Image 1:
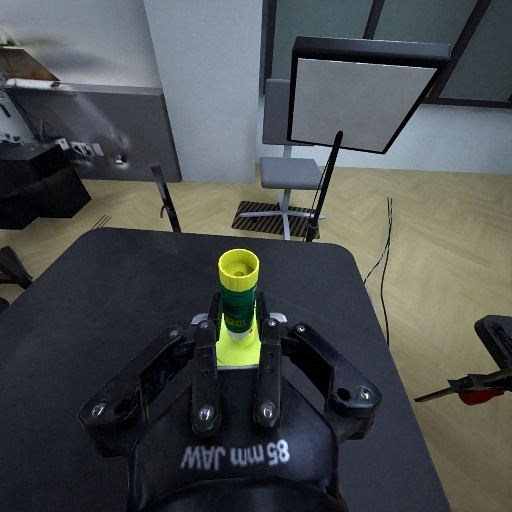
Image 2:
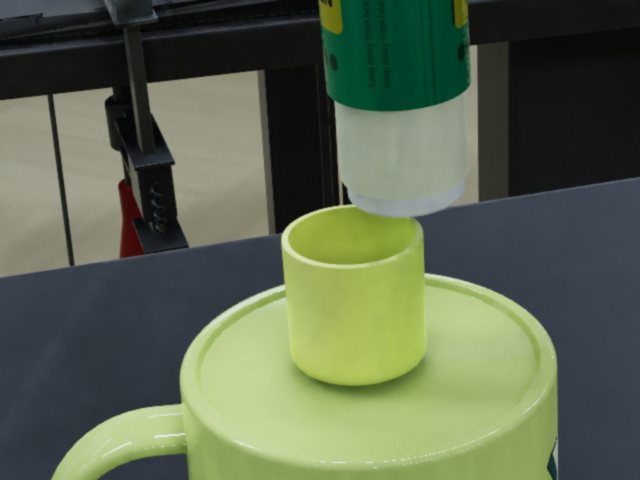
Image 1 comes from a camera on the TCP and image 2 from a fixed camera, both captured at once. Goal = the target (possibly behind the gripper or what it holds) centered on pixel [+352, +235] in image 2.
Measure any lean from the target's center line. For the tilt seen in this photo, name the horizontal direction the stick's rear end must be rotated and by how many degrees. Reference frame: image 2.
Right, 1.5°
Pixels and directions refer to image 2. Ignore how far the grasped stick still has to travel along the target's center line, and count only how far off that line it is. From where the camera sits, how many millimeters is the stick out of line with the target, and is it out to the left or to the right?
12.0 mm, to the right
